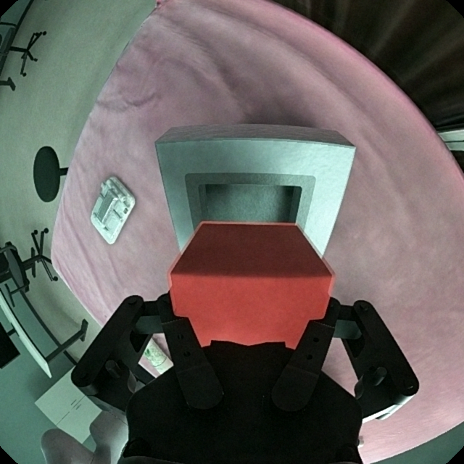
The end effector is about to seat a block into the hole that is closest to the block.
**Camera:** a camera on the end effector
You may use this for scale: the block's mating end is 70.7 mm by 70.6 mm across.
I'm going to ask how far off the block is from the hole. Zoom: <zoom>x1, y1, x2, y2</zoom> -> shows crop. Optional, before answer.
<zoom>160, 150, 420, 410</zoom>
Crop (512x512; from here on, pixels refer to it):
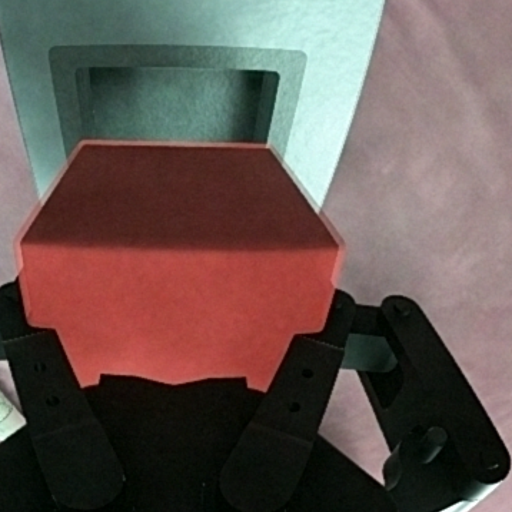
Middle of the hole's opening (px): (175, 148)
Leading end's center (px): (174, 228)
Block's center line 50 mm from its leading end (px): (173, 312)
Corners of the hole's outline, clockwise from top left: (73, 67), (280, 71), (252, 210), (94, 206)
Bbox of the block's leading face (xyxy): [78, 138, 274, 301]
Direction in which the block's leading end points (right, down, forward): [0.07, -0.33, 0.94]
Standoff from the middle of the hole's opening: 26 mm
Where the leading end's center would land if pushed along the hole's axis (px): (175, 181)
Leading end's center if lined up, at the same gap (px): (175, 195)

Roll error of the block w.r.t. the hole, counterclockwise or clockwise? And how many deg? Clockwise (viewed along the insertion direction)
0°

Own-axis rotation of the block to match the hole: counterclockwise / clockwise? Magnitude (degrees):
0°

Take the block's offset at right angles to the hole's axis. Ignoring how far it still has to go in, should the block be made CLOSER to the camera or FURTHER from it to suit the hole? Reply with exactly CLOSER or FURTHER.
CLOSER

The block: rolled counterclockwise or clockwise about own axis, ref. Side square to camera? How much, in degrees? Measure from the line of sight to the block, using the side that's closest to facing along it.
Clockwise, 1°

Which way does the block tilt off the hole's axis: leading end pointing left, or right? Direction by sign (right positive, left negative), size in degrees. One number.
0

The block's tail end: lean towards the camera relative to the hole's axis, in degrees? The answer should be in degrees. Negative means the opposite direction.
22

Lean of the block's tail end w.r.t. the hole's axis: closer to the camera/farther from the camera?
Closer
